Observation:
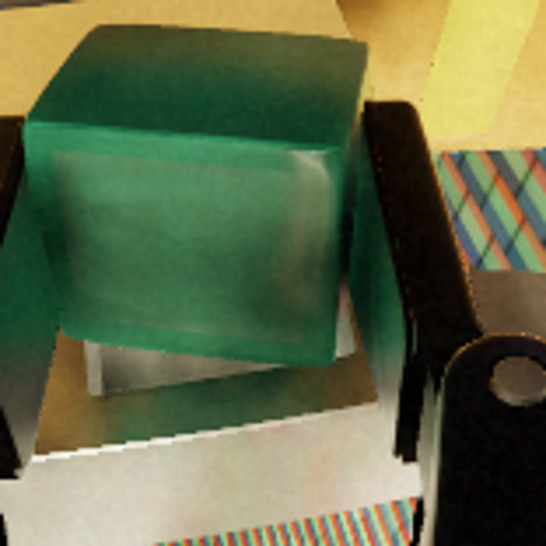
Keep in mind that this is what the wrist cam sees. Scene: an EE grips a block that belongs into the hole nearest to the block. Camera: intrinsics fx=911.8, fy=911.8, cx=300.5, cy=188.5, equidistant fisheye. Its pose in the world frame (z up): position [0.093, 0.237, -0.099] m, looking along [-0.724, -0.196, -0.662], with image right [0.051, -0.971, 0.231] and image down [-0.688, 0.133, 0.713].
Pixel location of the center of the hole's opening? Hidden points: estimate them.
x=215, y=298

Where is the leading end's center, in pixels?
x=215, y=299

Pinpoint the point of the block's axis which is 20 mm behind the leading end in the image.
x=212, y=174

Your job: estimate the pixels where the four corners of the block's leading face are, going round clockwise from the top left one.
x=107, y=230, x=355, y=254, x=345, y=379, x=60, y=346

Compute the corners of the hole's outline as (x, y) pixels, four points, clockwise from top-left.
x=75, y=247, x=323, y=213, x=368, y=352, x=89, y=396

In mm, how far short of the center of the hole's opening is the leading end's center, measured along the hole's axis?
4 mm

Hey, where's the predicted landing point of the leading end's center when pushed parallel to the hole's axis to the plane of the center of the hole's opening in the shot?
x=216, y=318

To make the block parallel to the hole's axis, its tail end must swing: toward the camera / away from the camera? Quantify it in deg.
toward, 10 deg

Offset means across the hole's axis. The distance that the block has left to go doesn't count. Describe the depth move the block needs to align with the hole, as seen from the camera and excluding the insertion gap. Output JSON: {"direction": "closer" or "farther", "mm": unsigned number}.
{"direction": "farther", "mm": 3}

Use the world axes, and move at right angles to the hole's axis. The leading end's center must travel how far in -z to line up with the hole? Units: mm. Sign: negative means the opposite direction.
3

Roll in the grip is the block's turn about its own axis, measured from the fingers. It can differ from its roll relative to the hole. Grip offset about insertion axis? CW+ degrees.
+10°

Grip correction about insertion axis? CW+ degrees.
-10°

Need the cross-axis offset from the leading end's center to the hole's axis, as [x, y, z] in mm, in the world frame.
[0.0, -0.4, -3.3]

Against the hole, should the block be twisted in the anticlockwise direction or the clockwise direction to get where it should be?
anticlockwise

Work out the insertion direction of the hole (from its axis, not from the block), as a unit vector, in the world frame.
[-1.00, -0.01, 0.00]

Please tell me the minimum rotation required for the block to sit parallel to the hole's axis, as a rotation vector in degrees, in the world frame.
[0, -10, 2]
